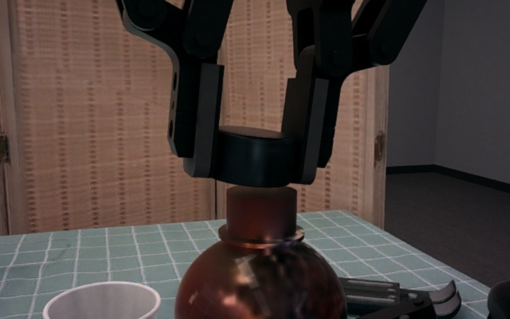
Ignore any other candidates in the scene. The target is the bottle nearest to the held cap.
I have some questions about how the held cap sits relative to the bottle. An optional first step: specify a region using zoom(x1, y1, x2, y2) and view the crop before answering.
zoom(170, 120, 320, 270)
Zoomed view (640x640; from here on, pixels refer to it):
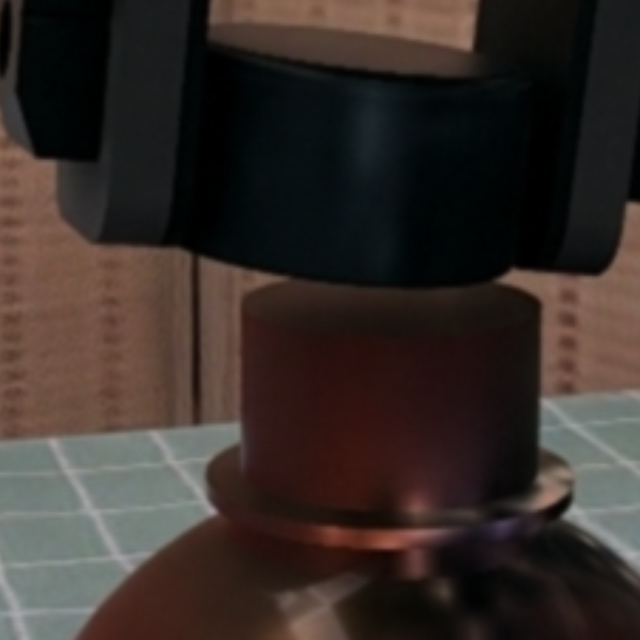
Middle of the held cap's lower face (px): (331, 243)
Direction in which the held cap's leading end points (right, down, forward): [-0.12, 0.98, 0.17]
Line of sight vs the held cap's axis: 78°

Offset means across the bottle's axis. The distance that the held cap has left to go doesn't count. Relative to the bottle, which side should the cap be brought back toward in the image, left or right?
Right

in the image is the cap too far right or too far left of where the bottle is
too far left
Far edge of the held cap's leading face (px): (333, 209)
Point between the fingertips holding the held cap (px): (337, 163)
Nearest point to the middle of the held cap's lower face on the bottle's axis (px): (392, 249)
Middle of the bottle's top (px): (391, 301)
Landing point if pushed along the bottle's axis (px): (330, 295)
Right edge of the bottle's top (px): (543, 302)

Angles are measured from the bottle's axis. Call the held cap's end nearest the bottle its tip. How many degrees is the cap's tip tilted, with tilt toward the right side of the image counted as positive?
-6°

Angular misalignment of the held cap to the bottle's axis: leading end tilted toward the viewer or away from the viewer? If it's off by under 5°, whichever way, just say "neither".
neither
